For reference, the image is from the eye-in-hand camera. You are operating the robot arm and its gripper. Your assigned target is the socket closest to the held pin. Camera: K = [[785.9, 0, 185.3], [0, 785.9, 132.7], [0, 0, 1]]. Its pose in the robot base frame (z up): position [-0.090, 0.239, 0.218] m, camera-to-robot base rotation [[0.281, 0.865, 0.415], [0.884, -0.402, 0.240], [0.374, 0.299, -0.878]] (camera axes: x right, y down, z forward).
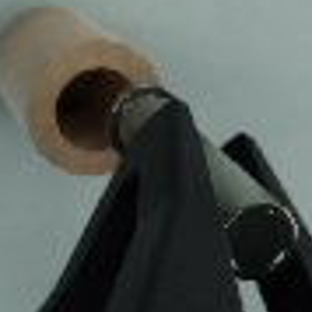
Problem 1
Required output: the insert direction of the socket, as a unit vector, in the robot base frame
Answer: [0.00, 0.00, -1.00]
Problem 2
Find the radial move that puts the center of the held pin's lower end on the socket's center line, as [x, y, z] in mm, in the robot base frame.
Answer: [-1.8, -6.6, 0.0]
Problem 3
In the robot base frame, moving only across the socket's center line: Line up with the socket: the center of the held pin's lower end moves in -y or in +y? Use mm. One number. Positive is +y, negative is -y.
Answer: -7
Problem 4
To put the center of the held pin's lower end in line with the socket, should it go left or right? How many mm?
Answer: 7 mm left
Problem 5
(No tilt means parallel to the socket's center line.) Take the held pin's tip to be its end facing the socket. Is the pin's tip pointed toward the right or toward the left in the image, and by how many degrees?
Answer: Toward the right, 3.6°
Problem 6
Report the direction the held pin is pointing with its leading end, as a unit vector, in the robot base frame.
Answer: [0.03, 0.06, -1.00]
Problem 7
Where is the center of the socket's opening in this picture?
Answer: x=98, y=110
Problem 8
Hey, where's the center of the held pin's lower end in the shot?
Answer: x=144, y=121
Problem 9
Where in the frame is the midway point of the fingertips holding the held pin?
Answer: x=193, y=132
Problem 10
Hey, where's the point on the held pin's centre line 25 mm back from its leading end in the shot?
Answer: x=179, y=159
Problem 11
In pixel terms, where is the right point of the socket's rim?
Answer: x=139, y=105
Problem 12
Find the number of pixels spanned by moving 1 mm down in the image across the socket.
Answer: 4.2
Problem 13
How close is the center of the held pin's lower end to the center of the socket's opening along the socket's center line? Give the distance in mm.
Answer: 13 mm
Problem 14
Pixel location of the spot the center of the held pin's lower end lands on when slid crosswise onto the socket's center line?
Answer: x=114, y=126
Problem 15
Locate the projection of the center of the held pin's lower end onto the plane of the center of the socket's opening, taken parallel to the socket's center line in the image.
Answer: x=126, y=105
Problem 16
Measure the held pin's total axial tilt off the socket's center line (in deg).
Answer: 3.6
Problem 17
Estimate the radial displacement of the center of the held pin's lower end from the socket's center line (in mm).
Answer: 7
